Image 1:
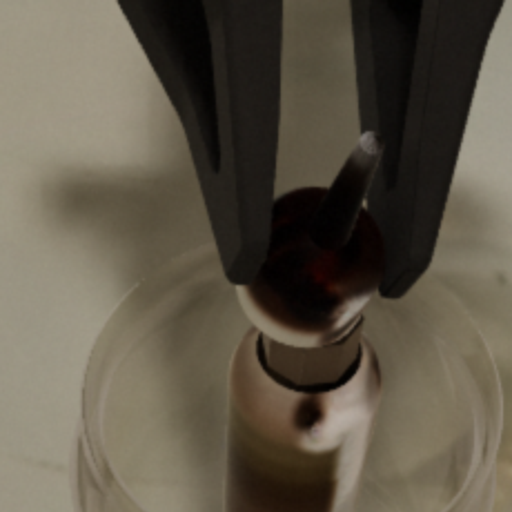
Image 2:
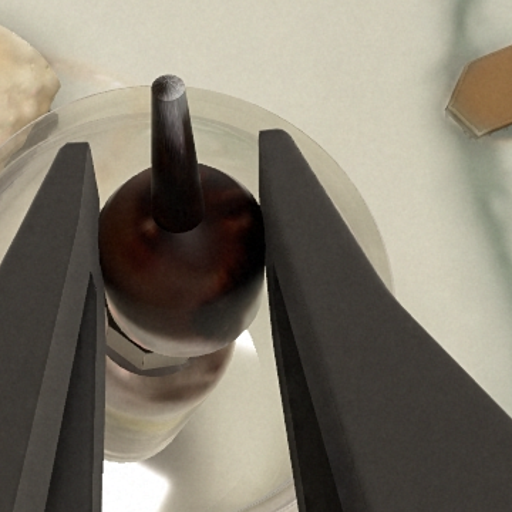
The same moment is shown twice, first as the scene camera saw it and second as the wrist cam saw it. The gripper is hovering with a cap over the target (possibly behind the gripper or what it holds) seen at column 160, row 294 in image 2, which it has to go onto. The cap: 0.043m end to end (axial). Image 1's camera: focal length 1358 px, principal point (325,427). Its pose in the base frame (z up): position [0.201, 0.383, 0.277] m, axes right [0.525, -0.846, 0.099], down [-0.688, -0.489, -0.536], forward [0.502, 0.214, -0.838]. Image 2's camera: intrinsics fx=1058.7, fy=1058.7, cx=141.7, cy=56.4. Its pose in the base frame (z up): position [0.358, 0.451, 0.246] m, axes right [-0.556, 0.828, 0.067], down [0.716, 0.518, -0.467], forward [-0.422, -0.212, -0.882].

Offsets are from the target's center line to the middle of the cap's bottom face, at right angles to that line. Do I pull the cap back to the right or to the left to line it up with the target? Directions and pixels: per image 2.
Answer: left
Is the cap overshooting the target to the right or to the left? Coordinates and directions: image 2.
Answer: right
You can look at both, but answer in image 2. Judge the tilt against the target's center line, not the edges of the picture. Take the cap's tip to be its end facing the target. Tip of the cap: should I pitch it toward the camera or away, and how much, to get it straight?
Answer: Away, 8.4°
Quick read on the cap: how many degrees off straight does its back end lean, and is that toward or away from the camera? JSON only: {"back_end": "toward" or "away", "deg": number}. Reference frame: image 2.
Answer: {"back_end": "away", "deg": 8.4}
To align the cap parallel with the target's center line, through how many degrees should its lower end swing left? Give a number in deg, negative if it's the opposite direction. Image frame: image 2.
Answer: 11.2
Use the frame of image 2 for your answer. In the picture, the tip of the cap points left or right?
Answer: right
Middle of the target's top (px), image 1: (314,308)
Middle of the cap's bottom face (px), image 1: (299,290)
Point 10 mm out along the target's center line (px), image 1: (320,268)
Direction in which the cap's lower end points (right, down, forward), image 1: [-0.24, 0.35, 0.91]
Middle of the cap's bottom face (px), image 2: (184,286)
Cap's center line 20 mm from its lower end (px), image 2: (177,205)
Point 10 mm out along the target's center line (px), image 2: (166,273)
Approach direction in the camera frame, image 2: [-0.07, 0.47, 0.88]
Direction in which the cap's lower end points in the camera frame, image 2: [0.07, 0.63, 0.77]
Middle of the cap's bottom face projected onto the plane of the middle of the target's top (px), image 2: (181,296)
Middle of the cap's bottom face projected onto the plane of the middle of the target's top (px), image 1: (296,307)
